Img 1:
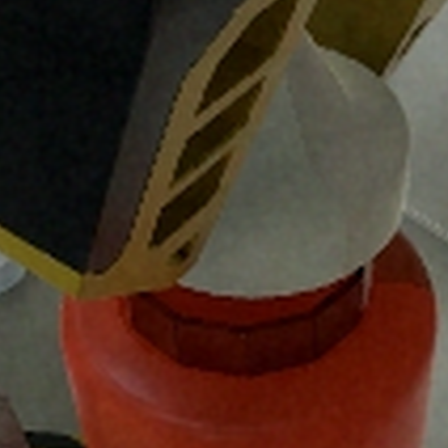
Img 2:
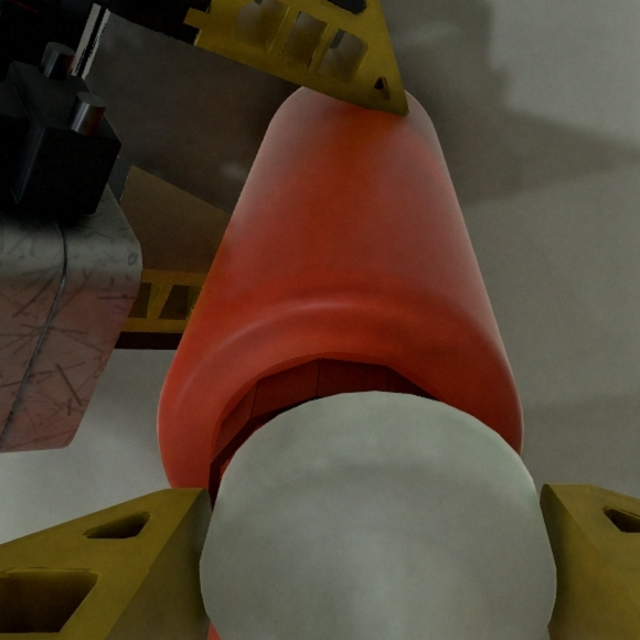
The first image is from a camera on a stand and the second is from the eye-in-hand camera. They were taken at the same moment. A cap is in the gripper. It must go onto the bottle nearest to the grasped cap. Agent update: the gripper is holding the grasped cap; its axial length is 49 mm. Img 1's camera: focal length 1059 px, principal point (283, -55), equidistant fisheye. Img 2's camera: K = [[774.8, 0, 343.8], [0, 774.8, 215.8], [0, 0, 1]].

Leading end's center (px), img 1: (257, 193)
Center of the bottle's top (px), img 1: (243, 236)
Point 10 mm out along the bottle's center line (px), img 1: (241, 179)
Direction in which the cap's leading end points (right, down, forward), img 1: [0.02, 0.87, 0.48]
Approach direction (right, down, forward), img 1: [0.01, 0.89, 0.46]
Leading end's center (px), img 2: (376, 518)
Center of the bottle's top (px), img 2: (336, 507)
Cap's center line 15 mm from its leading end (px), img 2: (375, 622)
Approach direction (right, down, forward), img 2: [0.02, -0.38, 0.92]
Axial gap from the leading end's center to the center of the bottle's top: 3.3 mm
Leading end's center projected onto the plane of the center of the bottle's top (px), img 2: (376, 499)
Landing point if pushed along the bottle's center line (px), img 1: (257, 211)

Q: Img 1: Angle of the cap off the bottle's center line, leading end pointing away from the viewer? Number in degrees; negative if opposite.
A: +1.7

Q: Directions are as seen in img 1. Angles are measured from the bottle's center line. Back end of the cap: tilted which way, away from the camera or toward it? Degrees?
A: Toward the camera, 1.7°

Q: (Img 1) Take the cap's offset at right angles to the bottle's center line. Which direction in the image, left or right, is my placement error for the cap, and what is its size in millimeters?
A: Right, 2.0 mm

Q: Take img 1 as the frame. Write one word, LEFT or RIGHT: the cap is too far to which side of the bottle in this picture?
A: RIGHT

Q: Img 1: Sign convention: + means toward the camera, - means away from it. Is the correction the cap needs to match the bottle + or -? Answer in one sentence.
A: The correction is +.

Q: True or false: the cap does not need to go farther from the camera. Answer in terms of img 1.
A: True
